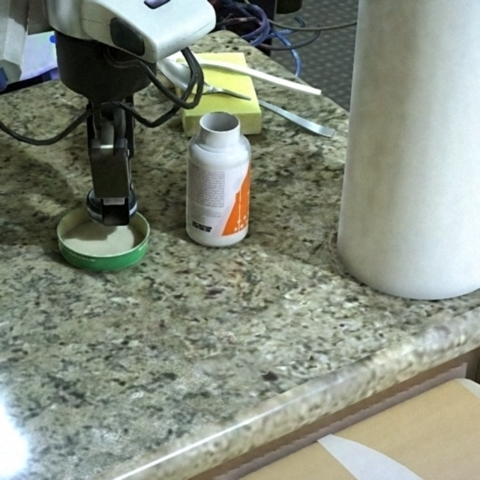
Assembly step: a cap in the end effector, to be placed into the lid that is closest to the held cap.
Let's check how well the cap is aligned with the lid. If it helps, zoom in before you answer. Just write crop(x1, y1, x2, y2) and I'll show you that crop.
crop(60, 80, 240, 260)
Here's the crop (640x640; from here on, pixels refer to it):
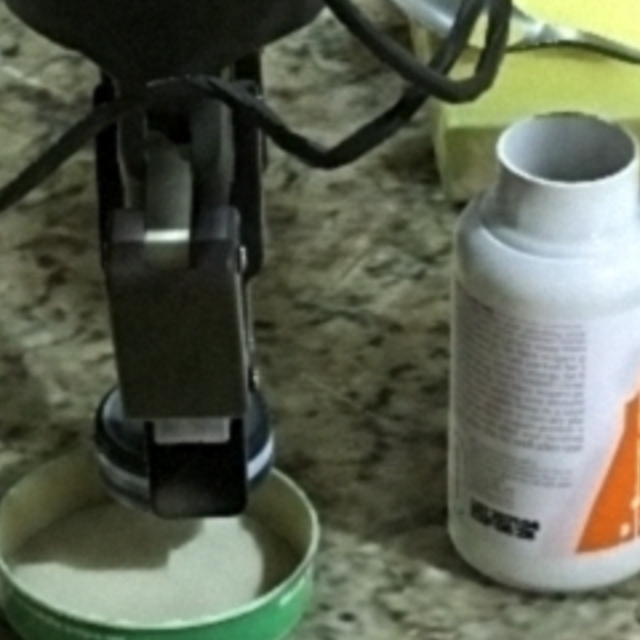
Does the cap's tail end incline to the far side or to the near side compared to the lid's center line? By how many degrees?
4 degrees to the near side
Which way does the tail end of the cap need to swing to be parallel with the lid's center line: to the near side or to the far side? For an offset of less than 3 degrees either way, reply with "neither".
Far side
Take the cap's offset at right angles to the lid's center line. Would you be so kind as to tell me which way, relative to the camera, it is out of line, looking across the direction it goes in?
Away from the camera
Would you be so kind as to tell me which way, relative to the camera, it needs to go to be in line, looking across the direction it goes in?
Toward the camera
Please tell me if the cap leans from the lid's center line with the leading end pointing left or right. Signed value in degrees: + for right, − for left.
2
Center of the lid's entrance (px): (153, 530)
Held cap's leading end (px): (184, 463)
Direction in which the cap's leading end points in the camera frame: [-0.01, 0.78, 0.63]
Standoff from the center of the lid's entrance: 4 mm
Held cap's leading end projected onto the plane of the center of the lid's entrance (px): (185, 476)
